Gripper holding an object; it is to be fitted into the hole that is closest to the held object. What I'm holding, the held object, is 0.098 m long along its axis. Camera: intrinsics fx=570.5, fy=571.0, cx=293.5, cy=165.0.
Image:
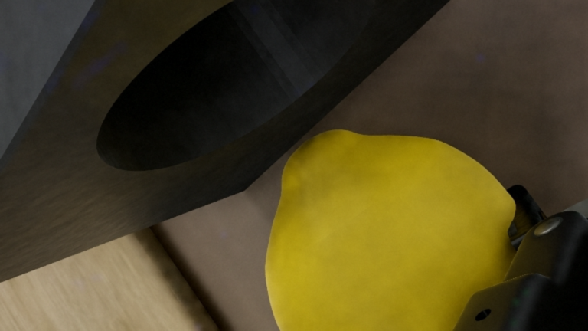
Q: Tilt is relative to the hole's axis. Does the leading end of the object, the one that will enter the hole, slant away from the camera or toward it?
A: toward
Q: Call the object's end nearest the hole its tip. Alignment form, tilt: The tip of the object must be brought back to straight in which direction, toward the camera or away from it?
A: The tip must be brought back 13.7° away from the camera.
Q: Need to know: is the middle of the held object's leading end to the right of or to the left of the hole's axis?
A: right
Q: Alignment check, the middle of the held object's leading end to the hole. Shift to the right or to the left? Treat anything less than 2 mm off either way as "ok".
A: left
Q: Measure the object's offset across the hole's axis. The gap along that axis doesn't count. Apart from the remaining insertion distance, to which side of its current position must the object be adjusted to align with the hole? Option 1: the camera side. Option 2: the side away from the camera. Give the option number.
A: 1
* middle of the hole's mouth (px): [246, 82]
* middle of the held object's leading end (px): [305, 140]
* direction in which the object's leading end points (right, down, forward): [-0.57, -0.82, -0.06]
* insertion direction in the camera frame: [-0.56, -0.81, 0.18]
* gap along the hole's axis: 14.1 mm
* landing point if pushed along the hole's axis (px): [272, 93]
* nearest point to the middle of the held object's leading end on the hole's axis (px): [283, 136]
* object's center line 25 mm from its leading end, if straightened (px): [367, 228]
